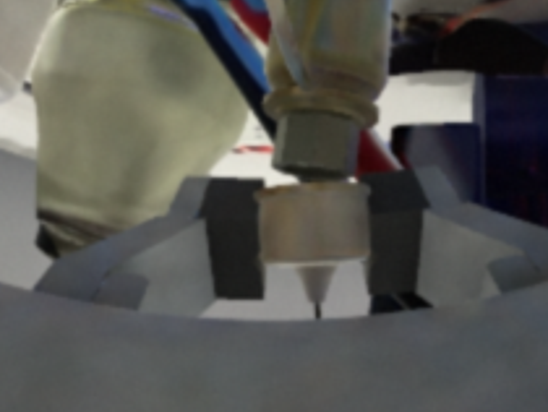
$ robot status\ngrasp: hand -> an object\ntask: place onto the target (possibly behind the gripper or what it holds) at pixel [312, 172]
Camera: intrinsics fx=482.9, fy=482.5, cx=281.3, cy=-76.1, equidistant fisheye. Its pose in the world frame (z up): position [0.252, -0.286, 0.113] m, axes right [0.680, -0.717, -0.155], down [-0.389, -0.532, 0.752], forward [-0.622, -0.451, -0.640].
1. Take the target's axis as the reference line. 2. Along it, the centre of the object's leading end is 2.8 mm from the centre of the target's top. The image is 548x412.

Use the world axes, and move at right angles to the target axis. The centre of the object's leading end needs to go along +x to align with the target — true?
Yes

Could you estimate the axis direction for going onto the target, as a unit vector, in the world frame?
[0.00, 0.00, -1.00]

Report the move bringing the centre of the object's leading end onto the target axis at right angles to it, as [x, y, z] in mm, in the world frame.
[2.8, 3.4, 0.0]

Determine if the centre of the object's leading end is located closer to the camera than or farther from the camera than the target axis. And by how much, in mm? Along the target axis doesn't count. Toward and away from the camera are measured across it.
Can't tell exactly from this view: somewhere between 3.0 mm closer and 7.0 mm farther. A closer look or another angle would help.

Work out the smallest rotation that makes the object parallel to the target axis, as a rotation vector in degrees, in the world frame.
[-6, -8, 0]

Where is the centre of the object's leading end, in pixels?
(312, 192)

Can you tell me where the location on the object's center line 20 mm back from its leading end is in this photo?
(316, 306)

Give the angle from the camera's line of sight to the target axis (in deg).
78.7°

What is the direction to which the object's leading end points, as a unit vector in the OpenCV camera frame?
[-0.02, -0.74, 0.67]

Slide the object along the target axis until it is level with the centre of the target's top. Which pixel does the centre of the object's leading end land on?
(314, 177)

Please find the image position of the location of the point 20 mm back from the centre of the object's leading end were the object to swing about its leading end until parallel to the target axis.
(294, 305)
